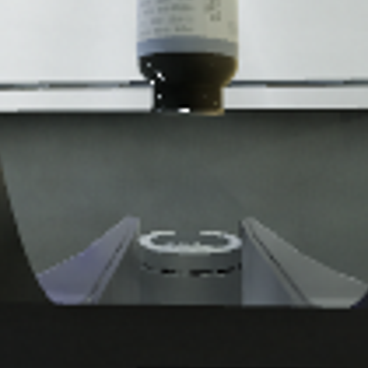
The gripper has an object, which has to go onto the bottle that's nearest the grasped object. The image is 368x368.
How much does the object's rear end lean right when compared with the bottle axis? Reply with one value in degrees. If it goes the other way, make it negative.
0

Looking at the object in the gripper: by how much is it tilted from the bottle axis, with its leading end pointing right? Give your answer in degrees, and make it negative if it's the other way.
0

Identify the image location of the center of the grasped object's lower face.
[190, 240]

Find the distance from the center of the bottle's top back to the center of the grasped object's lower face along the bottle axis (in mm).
24.4 mm

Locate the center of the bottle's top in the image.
[187, 111]

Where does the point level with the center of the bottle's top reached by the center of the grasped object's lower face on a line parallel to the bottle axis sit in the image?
[189, 110]

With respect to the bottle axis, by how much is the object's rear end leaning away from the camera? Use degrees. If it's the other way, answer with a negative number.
9

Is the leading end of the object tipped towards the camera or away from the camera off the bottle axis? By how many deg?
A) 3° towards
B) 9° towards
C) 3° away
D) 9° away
B

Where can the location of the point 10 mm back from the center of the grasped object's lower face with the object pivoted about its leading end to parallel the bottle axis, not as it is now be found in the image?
[190, 300]

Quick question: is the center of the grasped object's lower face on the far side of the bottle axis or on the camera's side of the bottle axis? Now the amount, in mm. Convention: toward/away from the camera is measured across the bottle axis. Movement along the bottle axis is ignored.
Can't tell exactly from this view: probably between 18.0 mm to the camera's side and 10.0 mm to the far side. I'd look again from closer, or from another side.
